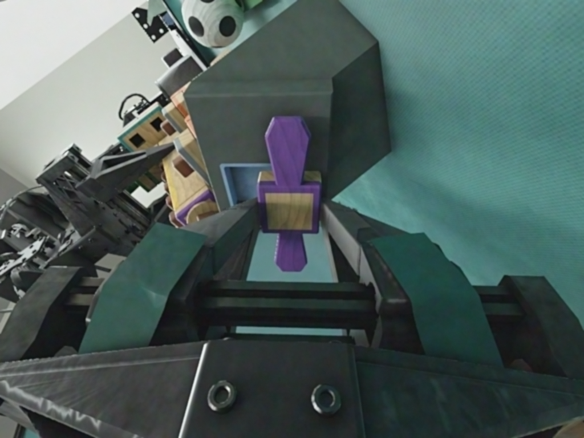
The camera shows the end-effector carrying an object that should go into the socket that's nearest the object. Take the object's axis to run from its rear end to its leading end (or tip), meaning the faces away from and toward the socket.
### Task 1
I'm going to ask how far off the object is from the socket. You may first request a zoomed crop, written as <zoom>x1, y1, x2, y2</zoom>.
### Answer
<zoom>220, 90, 420, 290</zoom>
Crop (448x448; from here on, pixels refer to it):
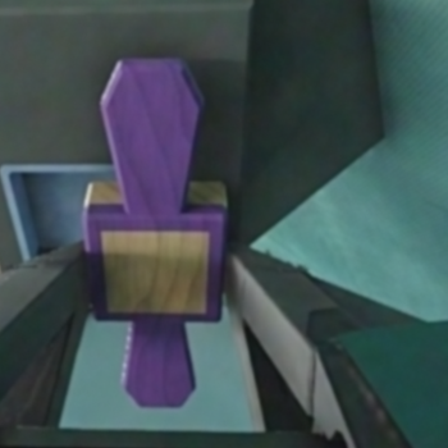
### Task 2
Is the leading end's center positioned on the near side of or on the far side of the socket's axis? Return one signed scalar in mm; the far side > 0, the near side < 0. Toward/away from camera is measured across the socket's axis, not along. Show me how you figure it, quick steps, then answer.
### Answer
Leading end at [158, 235], socket at [87, 225]
Gap along the axis ≈ 4.4 mm
Pushed straight in, it lands at [159, 223]
Its miss has a component of 11.7 px to the near side
Scale that way ≈ 2.94 px/mm
Offset = 11.7 / 2.94 = 4.0 mm
Answer: -4.0
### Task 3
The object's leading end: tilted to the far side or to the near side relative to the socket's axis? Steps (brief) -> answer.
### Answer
If it were straight, the object would be seen about 43° from end-on
It's seen about 35° from end-on
Its rear end leans 43 - 35 = 8° to the near side, so its leading end points to the far side
Answer: Far side
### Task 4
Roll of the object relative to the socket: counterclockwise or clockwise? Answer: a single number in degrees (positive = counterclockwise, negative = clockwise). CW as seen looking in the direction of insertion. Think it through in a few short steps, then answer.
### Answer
Across its leading end, its midline runs from [94, 234] to [222, 235]
Matched to the socket, that would run from [95, 235] to [222, 234]
So it's rolled about 1° clockwise
Answer: -1
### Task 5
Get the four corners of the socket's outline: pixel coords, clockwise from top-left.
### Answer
[6, 171], [150, 170], [157, 272], [33, 271]
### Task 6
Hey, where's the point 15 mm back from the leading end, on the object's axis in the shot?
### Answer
[156, 272]
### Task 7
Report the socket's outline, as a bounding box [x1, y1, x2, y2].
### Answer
[6, 170, 157, 272]
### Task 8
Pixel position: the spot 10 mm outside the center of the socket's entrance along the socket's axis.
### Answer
[82, 252]
